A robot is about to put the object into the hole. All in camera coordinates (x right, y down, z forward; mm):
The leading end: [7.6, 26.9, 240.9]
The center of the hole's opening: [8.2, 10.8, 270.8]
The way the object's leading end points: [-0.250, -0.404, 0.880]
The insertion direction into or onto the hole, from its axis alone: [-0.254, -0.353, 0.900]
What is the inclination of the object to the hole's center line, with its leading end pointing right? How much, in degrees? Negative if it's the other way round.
+0.2

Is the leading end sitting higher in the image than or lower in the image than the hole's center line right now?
lower

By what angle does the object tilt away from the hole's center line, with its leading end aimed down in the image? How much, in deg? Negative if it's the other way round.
-3.1

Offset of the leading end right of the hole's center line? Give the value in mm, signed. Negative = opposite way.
-9.2
